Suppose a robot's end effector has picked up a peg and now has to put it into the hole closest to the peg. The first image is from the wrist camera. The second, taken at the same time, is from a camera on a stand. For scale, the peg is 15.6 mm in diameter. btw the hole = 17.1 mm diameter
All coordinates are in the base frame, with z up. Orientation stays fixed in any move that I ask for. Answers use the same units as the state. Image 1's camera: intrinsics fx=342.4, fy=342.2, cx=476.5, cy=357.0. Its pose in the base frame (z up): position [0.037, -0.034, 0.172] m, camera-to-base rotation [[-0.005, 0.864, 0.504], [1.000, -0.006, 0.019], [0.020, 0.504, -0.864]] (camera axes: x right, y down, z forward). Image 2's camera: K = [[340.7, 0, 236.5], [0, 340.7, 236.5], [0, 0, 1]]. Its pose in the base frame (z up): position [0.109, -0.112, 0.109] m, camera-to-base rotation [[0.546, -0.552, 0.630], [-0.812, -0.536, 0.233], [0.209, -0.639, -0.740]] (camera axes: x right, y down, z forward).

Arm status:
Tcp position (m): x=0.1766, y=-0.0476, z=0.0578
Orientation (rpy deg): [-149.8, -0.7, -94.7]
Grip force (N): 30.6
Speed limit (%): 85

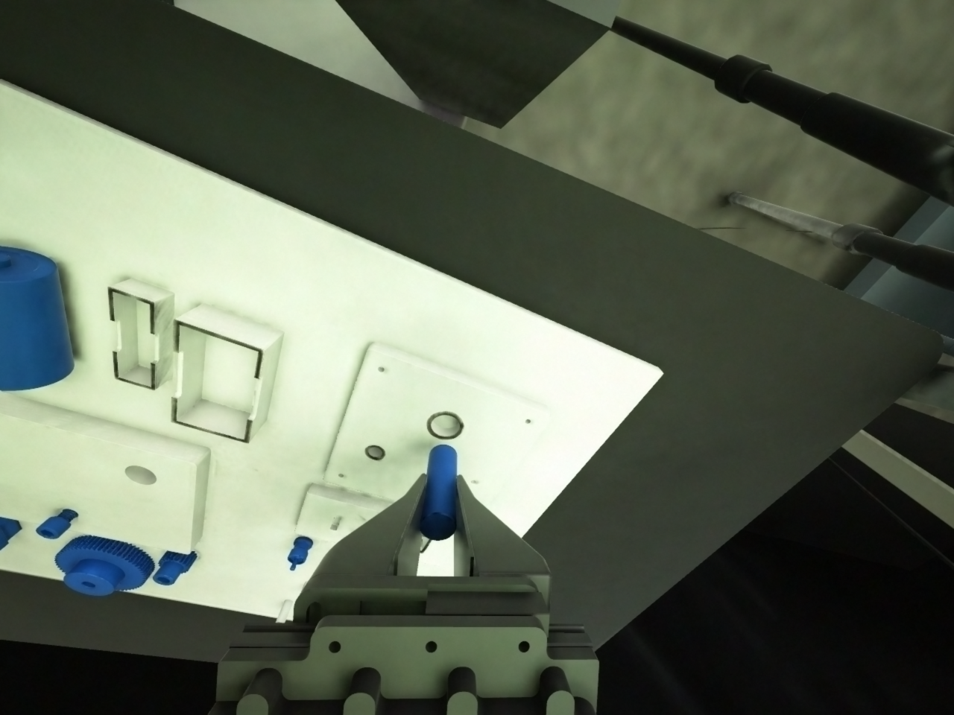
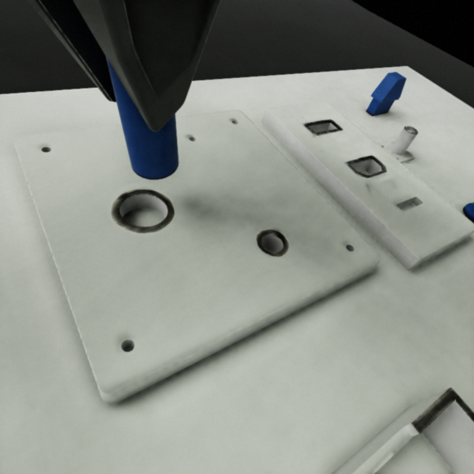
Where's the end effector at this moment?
x=0.1766, y=-0.0476, z=0.0578

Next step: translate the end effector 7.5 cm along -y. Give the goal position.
x=0.1766, y=-0.1226, z=0.0578

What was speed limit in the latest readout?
85%
